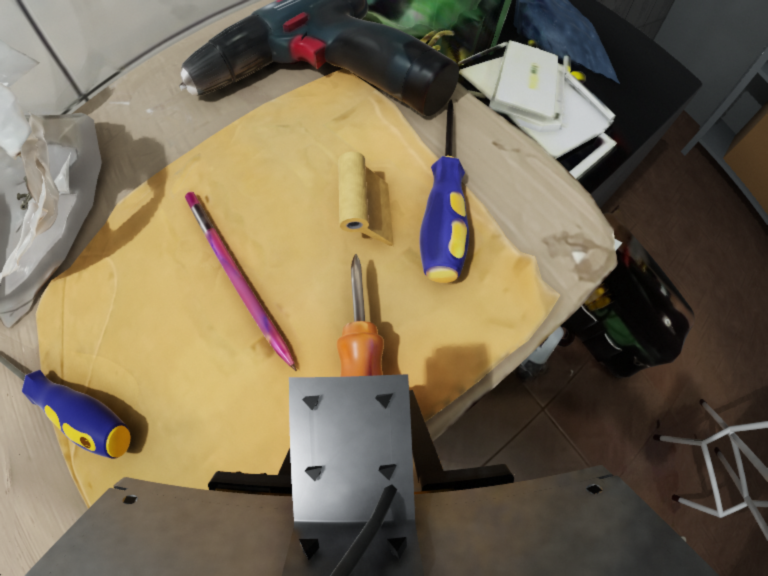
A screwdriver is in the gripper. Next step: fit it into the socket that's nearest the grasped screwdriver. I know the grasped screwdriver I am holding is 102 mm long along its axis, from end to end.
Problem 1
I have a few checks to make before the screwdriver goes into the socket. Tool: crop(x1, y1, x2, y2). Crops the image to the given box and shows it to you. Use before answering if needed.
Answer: crop(290, 180, 410, 300)
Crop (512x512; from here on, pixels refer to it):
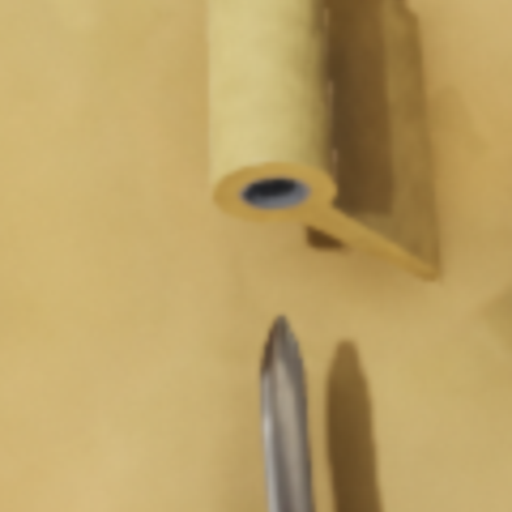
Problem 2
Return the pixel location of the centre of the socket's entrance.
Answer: (274,193)
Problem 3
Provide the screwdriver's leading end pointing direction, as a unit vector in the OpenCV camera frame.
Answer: [-0.06, -0.94, 0.35]
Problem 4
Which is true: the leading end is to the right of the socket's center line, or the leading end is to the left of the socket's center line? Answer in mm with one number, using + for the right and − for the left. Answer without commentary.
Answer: 0
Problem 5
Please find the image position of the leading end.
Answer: (280,315)
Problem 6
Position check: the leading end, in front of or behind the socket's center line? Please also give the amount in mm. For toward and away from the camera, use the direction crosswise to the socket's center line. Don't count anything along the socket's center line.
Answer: behind, 9 mm
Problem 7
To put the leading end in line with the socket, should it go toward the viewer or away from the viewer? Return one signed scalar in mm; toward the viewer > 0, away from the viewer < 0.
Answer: 9
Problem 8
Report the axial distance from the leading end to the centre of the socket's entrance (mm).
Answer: 13 mm
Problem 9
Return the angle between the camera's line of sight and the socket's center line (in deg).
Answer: 60 degrees
